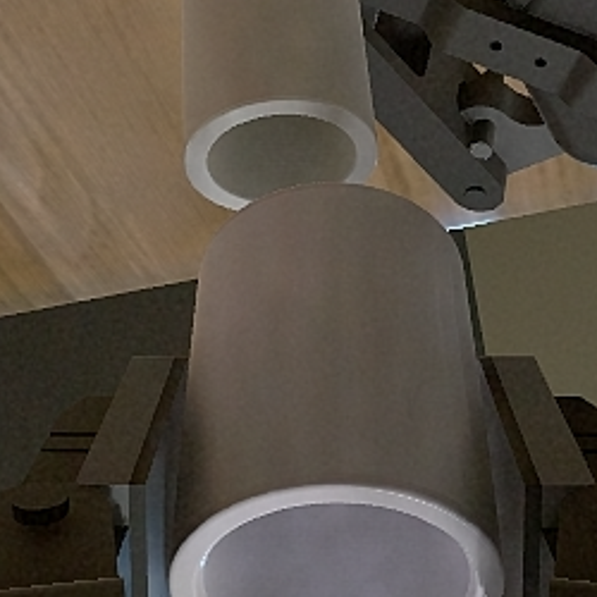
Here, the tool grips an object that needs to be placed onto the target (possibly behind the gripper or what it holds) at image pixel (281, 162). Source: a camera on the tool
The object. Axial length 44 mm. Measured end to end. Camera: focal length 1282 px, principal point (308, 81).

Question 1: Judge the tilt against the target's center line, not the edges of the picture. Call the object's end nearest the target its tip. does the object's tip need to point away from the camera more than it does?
no

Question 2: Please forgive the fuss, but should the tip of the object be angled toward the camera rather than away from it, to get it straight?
Yes

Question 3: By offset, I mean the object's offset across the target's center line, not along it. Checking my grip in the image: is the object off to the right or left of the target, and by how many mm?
Right, 5.3 mm

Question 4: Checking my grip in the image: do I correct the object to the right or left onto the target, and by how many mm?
Left, 5.3 mm

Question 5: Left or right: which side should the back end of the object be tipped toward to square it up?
Right
